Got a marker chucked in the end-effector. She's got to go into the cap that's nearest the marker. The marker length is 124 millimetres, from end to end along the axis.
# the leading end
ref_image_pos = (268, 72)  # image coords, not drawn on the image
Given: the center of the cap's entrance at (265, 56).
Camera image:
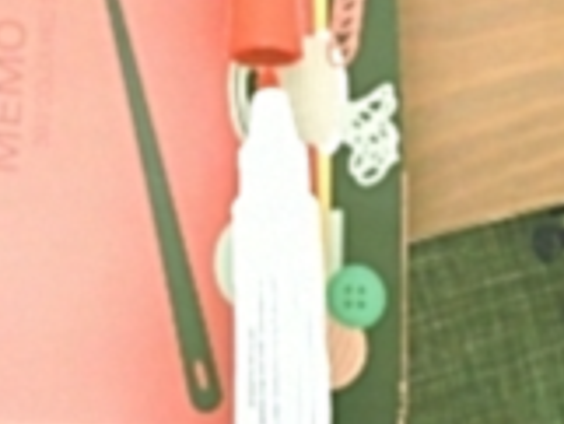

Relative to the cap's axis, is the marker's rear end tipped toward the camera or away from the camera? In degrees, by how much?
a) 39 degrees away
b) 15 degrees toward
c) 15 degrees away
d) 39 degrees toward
b

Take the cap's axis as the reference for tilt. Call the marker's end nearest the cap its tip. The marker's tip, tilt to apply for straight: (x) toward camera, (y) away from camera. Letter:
x

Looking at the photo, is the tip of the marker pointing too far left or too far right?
It's pointing too far left.

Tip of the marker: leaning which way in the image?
Left
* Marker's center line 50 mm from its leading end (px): (279, 316)
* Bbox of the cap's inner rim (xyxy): [233, 46, 296, 66]
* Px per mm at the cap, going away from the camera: 1.7
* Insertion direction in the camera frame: [0.03, -1.00, 0.02]
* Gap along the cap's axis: 2.7 mm
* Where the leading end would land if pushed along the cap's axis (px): (268, 59)
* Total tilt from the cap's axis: 15 degrees
